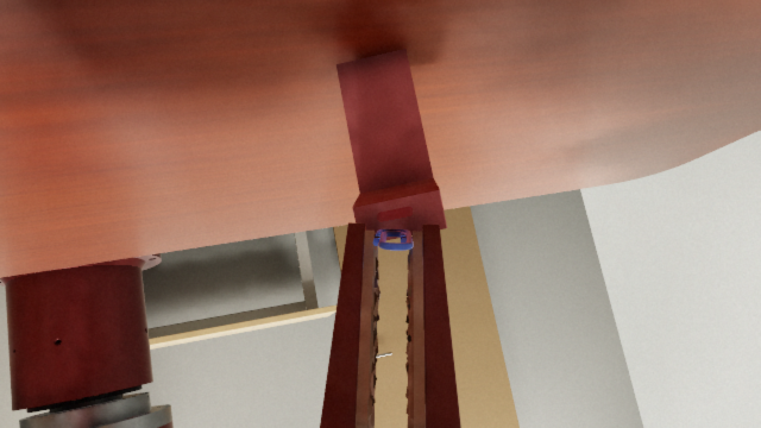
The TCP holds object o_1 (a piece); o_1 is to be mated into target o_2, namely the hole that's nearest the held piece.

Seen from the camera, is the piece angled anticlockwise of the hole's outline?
No
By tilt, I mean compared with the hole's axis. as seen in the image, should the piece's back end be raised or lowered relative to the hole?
it should be lowered.
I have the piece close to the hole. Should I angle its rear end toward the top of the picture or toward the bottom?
Bottom
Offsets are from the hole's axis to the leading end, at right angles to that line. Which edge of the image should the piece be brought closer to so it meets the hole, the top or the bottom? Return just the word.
top
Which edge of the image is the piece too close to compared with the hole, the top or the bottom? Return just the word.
bottom
